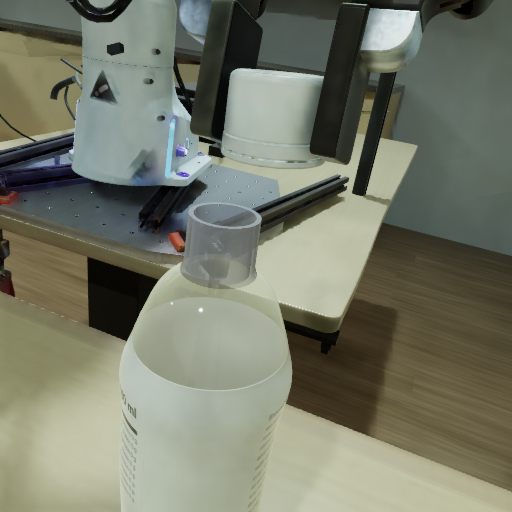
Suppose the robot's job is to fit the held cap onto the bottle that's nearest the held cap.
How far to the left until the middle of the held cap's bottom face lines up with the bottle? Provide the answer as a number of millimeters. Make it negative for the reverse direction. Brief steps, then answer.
Leading end at [273, 156], bottle at [225, 214]
Gap along the axis ≈ 22.9 mm
Pushed straight on, it lands at [262, 226]
Its miss has a component of 37.9 px to the right
Scale that way ≈ 3.02 px/mm
Offset = 37.9 / 3.02 = 12.5 mm
Final answer: 12.5
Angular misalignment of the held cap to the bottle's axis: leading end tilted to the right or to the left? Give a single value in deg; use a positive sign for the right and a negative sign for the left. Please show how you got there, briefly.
Leading end at [273, 156]
20 mm back along its center line: [280, 87]
If it were straight, that would be at [283, 87]
The difference has a component of 3.3 px to the left
At about 3.5 px/mm, that's 3.3 / 3.5 = 0.9 mm
Its upper end leans asin(0.9 / 20) = 3° that way, so its leading end points to the right
Final answer: 3
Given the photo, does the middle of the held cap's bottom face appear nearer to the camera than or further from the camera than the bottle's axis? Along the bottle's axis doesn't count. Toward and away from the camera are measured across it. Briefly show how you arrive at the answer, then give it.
Leading end at [273, 156], bottle at [225, 214]
Gap along the axis ≈ 22.9 mm
Pushed straight on, it lands at [262, 226]
Its miss has a component of 6.9 px nearer to the camera
Scale that way ≈ 1.08 px/mm
Offset = 6.9 / 1.08 = 6.4 mm
Final answer: Nearer
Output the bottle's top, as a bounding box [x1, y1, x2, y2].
[188, 201, 261, 228]
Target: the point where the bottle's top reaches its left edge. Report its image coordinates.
[188, 209]
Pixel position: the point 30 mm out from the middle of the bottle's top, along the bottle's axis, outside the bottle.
[236, 123]
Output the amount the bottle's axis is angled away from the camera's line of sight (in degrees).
70
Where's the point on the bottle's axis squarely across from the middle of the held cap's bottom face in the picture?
[233, 146]
